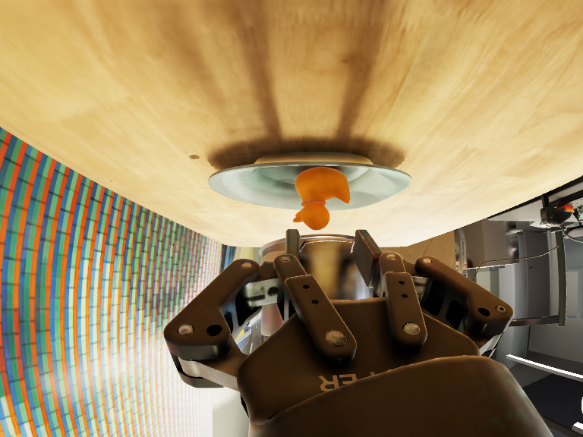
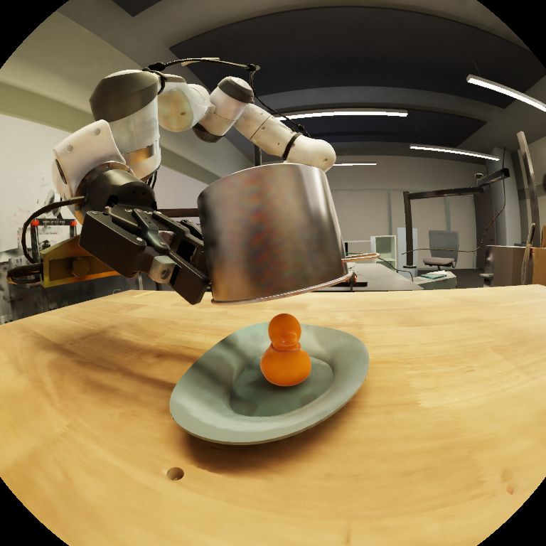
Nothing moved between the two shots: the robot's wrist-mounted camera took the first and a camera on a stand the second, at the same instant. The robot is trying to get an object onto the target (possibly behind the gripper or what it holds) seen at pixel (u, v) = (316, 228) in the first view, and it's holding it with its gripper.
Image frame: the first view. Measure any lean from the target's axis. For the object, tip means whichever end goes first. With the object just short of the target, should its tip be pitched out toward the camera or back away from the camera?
Out toward the camera
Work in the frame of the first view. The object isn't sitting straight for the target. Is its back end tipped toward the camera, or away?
Toward
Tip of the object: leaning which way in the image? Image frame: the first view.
Left
